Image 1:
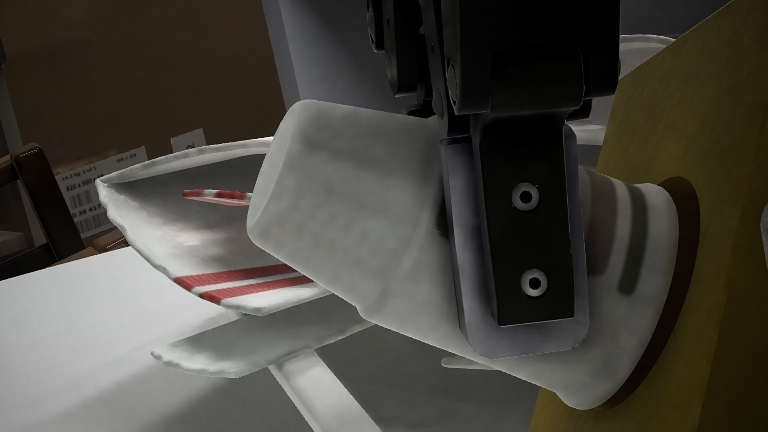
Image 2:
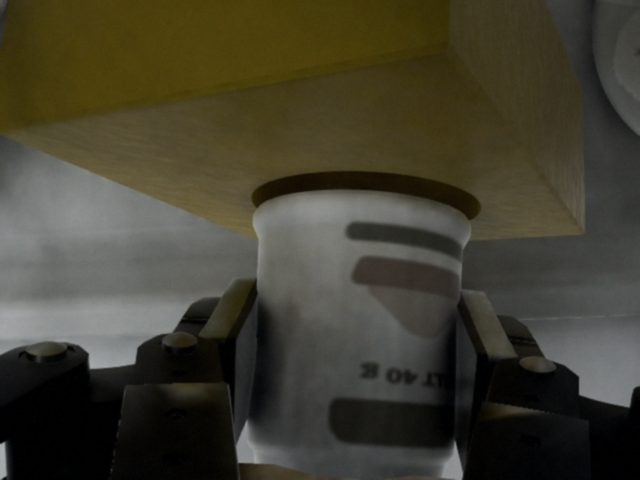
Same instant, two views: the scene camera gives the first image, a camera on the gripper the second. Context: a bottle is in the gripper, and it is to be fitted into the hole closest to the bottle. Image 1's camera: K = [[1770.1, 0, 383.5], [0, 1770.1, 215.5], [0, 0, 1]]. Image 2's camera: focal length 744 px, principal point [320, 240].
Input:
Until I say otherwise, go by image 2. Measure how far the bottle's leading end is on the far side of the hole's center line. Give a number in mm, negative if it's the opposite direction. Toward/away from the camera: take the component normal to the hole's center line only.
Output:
2.2
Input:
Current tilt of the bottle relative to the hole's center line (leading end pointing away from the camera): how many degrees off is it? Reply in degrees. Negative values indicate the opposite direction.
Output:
0
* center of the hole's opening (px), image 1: [637, 292]
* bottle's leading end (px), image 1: [621, 298]
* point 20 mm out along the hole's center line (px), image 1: [539, 255]
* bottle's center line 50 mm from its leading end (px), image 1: [370, 204]
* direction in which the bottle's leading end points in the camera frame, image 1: [0.92, 0.34, 0.21]
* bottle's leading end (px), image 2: [361, 220]
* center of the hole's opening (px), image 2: [364, 207]
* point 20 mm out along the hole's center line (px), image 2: [360, 307]
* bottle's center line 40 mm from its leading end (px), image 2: [350, 424]
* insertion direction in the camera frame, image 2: [0.06, -0.97, 0.22]
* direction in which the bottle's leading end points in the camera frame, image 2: [0.06, -0.97, 0.23]
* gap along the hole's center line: 2.2 mm
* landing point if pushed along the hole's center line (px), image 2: [361, 210]
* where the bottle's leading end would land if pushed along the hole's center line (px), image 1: [631, 302]
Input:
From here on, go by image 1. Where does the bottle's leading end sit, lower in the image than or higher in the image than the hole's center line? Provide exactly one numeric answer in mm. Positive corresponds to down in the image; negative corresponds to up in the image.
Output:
2.1
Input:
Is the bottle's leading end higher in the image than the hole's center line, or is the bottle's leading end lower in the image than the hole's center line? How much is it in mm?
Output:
lower, 2.1 mm
